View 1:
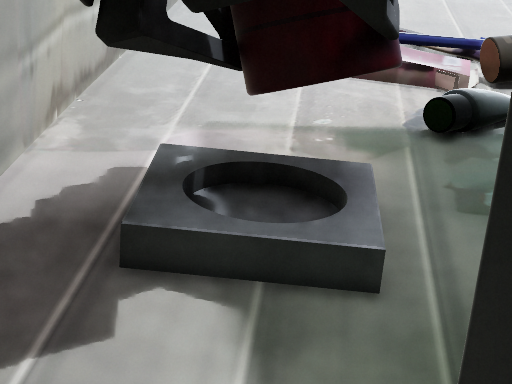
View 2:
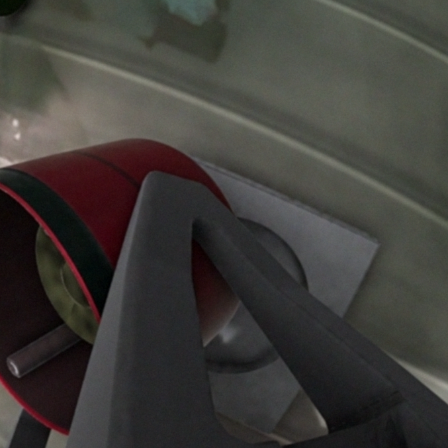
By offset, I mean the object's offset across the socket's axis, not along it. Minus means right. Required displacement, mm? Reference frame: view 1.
20.1 mm

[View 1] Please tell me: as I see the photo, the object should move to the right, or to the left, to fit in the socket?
To the left

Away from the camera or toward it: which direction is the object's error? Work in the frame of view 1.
Away from the camera.

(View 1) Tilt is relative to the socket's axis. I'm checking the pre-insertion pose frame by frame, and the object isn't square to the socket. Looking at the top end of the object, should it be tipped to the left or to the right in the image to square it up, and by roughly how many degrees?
To the right, about 17°

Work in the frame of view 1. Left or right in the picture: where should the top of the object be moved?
Right

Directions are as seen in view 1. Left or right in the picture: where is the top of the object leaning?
Left

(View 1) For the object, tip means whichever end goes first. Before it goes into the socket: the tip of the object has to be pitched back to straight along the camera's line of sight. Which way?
Away from the lens

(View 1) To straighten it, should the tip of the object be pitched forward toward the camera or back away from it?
The tip should be pitched back away from the camera.

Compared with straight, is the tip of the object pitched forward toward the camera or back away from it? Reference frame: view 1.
The tip is pitched forward toward the camera.
